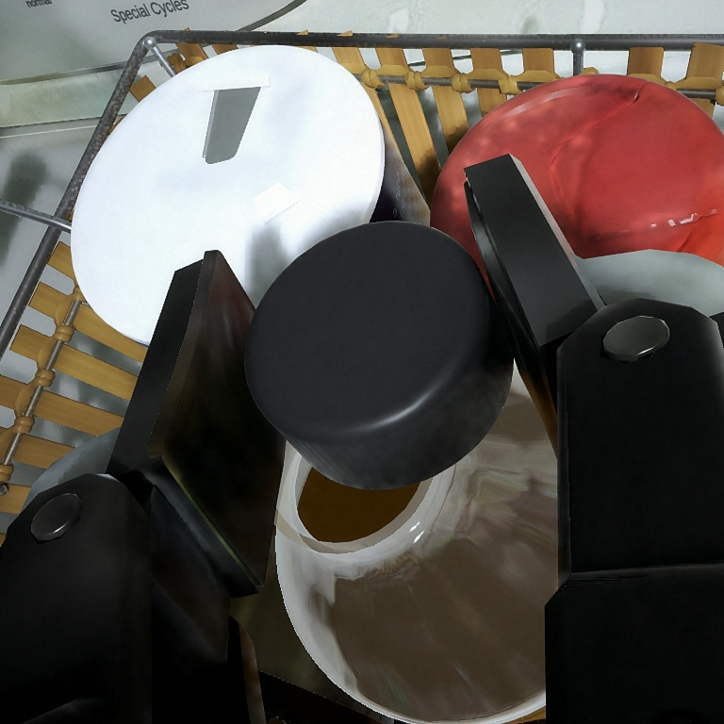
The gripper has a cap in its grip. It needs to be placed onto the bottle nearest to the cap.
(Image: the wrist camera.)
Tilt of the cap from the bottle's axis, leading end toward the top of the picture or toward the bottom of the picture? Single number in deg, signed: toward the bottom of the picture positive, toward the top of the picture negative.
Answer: +9
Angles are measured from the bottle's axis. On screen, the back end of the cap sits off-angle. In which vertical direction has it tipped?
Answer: Up
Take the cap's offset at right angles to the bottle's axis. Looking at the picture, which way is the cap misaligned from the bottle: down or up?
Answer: Up
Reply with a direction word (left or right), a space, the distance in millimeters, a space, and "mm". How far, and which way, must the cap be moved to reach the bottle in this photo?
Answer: left 10.0 mm
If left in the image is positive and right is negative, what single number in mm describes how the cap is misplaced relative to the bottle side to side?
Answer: -10.0 mm
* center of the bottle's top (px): (343, 453)
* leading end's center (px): (396, 378)
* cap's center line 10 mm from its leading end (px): (369, 335)
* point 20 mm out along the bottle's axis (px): (279, 402)
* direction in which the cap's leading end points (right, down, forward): [0.35, 0.51, 0.79]
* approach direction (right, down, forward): [0.34, 0.38, 0.86]
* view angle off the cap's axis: 36°
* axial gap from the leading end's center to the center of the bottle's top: 7.7 mm
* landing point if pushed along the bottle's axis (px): (414, 399)
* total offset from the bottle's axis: 11.8 mm
